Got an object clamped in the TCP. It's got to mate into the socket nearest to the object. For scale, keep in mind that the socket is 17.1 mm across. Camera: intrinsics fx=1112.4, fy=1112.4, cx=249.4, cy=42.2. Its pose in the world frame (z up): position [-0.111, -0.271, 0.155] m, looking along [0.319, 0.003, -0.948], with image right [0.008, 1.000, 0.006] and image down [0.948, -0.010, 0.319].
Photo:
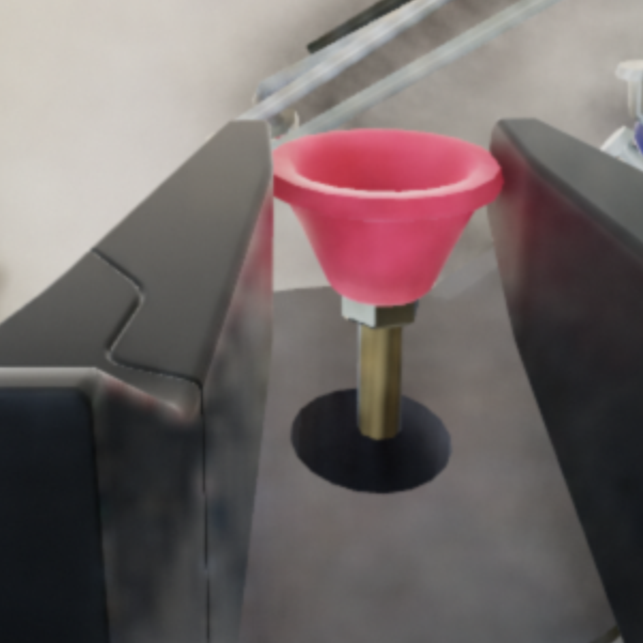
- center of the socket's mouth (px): (370, 437)
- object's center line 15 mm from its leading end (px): (380, 289)
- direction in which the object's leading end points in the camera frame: [0.01, 0.98, 0.20]
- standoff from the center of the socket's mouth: 4.9 mm
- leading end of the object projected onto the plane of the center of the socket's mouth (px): (376, 467)
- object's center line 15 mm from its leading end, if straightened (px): (387, 298)
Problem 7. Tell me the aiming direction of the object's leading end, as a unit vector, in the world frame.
[0.99, 0.00, 0.13]
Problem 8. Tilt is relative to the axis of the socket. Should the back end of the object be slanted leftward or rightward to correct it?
It should be slanted rightward.
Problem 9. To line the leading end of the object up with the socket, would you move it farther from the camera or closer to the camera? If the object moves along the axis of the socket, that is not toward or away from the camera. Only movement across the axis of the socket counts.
farther
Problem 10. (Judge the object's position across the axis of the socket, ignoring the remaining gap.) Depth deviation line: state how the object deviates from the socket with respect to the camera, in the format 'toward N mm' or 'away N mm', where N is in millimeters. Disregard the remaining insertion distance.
toward 4.7 mm
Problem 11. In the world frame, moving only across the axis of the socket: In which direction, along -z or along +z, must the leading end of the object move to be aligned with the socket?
-z
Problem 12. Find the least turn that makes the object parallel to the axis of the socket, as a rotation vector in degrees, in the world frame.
[0, 7, -2]
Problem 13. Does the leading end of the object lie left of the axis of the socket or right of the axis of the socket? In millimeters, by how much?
0.8 mm right
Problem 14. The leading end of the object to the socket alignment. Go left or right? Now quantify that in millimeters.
0.8 mm left
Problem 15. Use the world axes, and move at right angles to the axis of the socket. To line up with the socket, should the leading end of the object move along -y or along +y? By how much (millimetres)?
0.1 mm -y
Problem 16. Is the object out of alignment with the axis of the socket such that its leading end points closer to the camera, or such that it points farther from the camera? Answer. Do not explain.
closer
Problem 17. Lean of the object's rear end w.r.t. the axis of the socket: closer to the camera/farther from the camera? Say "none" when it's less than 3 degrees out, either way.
farther
